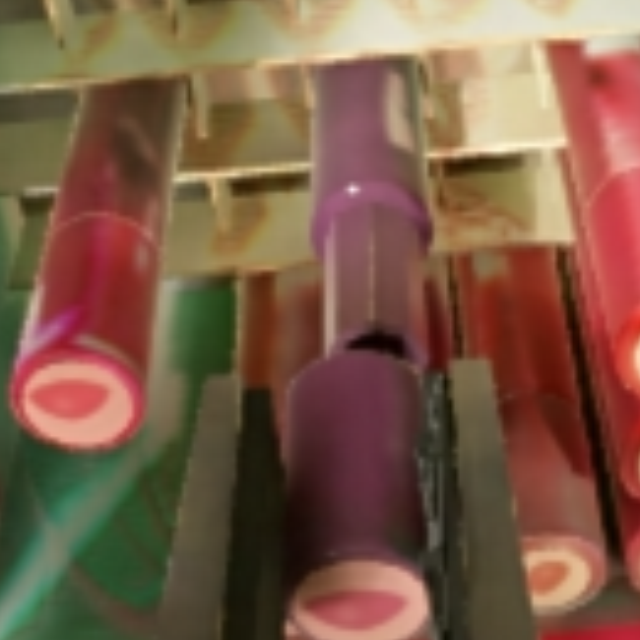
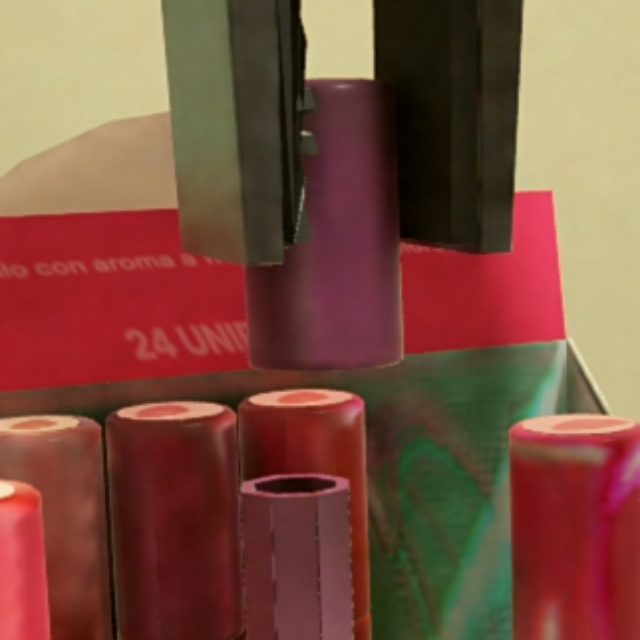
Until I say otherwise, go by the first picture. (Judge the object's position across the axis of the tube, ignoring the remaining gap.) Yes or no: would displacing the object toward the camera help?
No
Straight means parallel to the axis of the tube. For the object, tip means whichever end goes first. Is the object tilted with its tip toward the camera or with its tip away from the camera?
It's tilted 2° with its tip toward the camera.
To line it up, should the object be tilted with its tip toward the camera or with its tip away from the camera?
Tilt it 2° with its tip away from the camera.
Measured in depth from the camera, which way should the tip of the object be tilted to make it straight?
Away from the camera
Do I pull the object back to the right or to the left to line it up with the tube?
right
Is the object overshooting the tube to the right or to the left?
left
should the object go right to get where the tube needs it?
yes
